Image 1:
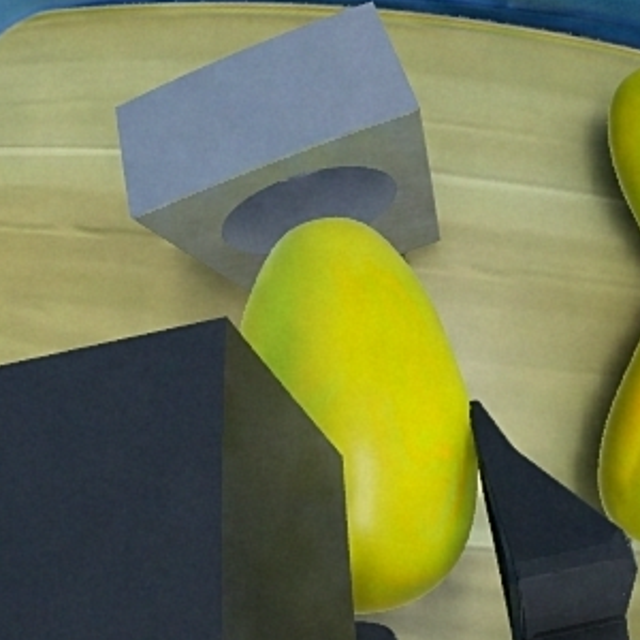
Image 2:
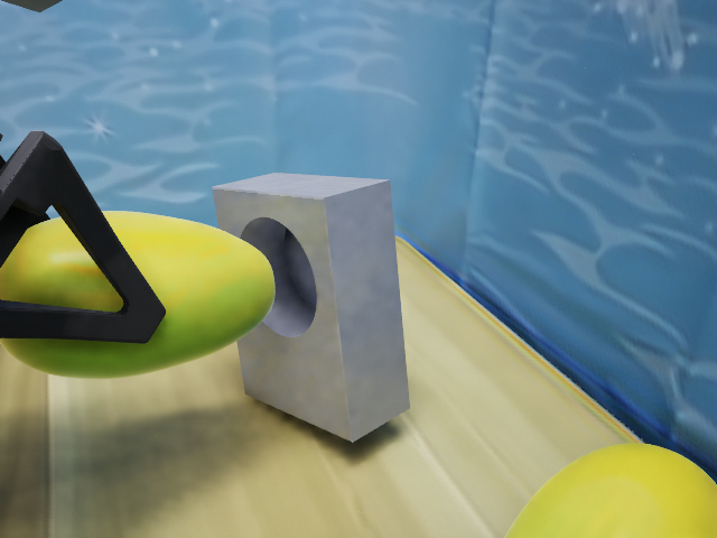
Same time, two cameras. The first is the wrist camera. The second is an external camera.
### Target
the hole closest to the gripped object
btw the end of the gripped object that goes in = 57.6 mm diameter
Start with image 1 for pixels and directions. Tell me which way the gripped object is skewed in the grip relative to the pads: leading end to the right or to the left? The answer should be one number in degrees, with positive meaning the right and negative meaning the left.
0
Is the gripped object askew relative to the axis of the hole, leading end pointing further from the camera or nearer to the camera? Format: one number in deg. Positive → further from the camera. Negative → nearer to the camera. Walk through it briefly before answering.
If it were straight, the gripped object would be seen about 69° from end-on
It's seen about 57° from end-on
Its back end leans 69 - 57 = 12° nearer to the camera, so its leading end points further from the camera
Final answer: 12
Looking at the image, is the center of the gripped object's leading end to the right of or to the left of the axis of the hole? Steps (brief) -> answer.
Leading end at (326, 239), hole at (310, 214)
Gap along the axis ≈ 10.0 mm
Pushed straight in, it lands at (318, 212)
Its miss has a component of 8.4 px to the right
Scale that way ≈ 3.05 px/mm
Offset = 8.4 / 3.05 = 2.8 mm
Final answer: Right
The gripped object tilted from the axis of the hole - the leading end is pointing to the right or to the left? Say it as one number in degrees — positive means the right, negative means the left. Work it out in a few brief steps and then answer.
Leading end at (326, 239)
50 mm back along its center line: (345, 387)
If it were straight, that would be at (371, 389)
The difference has a component of 24.1 px to the left
At about 3.42 px/mm, that's 24.1 / 3.42 = 7.0 mm
Its back end leans asin(7.0 / 50) = 8° that way, so its leading end points to the right
Final answer: 8
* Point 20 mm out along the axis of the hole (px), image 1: (326, 270)
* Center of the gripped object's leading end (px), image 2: (261, 286)
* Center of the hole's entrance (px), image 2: (275, 278)
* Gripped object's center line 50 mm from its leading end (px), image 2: (156, 291)
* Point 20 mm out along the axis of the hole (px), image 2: (240, 290)
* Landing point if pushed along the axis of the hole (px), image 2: (278, 280)
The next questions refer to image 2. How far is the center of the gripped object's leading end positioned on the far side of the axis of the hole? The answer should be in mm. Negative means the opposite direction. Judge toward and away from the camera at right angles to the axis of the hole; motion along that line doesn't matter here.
-2.4
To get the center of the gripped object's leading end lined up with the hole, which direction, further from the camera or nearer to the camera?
Further
